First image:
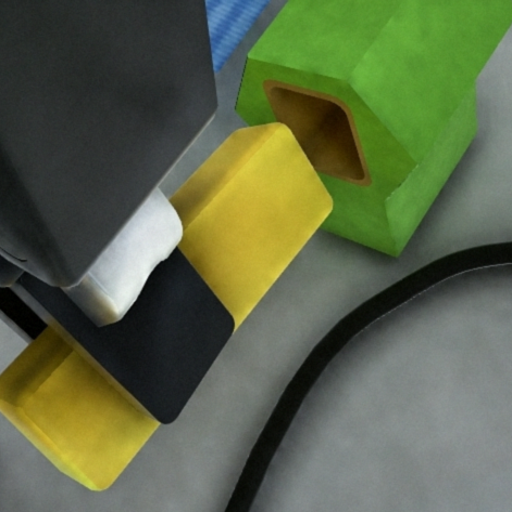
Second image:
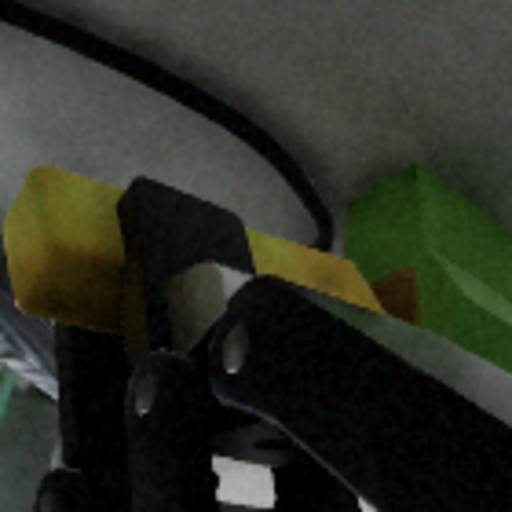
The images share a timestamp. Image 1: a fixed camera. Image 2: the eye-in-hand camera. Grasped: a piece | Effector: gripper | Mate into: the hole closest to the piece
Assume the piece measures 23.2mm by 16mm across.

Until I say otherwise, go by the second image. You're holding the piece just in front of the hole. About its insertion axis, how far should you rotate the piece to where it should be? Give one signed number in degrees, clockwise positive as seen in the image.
+25°
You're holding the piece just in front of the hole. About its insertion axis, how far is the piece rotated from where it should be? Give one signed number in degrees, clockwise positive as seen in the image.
-25°
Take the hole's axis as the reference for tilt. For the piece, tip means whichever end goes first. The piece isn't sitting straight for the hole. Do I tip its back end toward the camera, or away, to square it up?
Away
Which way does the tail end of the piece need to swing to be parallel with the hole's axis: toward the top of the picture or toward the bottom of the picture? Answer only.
up
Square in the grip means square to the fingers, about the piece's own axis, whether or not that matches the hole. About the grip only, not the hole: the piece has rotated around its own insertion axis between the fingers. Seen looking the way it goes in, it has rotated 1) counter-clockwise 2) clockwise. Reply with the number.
1
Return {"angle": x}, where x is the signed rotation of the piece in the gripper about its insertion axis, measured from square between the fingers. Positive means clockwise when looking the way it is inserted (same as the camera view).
{"angle": -8}
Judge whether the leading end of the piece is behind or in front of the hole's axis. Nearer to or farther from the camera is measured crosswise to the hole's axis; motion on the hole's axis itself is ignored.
in front
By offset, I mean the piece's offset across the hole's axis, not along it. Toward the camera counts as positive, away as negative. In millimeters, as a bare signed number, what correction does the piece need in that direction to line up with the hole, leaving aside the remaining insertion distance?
-2
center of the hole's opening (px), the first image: (318, 135)
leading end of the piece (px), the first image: (288, 164)
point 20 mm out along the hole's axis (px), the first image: (266, 208)
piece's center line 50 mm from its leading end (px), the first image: (134, 339)
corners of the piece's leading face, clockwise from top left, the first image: (237, 125), (287, 115), (340, 203), (289, 206)
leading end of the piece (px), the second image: (356, 321)
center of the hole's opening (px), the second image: (382, 335)
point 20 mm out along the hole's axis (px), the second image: (315, 299)
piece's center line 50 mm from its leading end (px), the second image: (150, 268)
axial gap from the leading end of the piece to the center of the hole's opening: 9 mm
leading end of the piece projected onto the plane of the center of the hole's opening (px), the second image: (386, 337)
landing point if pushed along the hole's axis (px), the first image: (312, 131)
